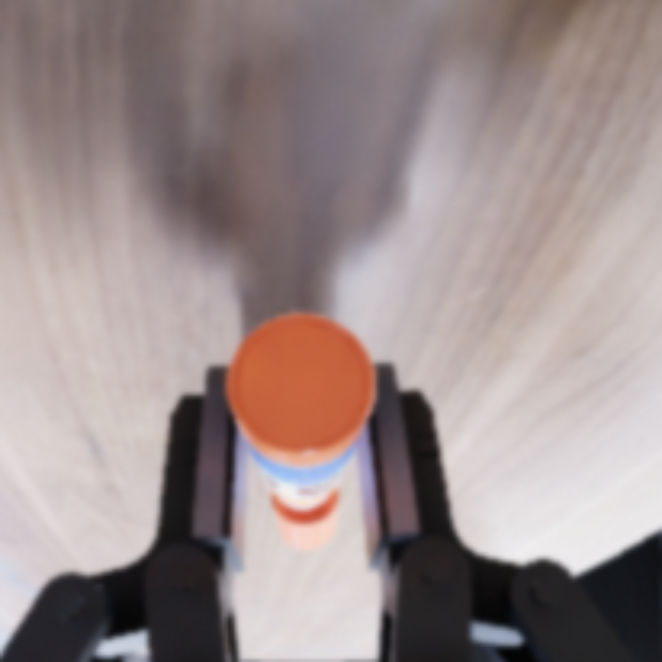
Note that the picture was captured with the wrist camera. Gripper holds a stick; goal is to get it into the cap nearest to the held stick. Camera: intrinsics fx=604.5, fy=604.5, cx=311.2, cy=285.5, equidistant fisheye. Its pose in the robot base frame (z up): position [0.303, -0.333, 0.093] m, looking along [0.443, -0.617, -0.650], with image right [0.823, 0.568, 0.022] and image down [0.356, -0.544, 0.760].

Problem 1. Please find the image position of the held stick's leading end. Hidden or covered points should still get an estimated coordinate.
(302, 478)
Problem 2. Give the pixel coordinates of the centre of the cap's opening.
(304, 493)
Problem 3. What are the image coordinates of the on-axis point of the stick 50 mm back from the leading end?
(302, 450)
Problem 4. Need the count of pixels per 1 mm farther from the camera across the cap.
2.5
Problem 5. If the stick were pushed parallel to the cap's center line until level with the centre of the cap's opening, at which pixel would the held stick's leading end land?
(304, 502)
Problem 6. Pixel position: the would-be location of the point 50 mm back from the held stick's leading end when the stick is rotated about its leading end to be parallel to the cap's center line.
(297, 405)
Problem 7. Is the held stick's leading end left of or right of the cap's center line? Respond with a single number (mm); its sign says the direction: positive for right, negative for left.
-1
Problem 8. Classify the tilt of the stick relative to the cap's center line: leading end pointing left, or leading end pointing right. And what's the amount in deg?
0°
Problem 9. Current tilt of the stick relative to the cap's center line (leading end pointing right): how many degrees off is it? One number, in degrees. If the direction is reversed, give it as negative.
0
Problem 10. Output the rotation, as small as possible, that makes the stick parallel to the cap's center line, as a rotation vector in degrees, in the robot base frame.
[-12, -8, 1]
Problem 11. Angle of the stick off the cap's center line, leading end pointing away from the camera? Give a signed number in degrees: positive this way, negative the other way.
14
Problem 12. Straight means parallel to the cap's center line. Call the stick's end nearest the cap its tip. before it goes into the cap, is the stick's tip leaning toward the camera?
no
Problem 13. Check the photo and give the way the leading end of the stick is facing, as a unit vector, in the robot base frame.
[0.54, -0.80, -0.24]
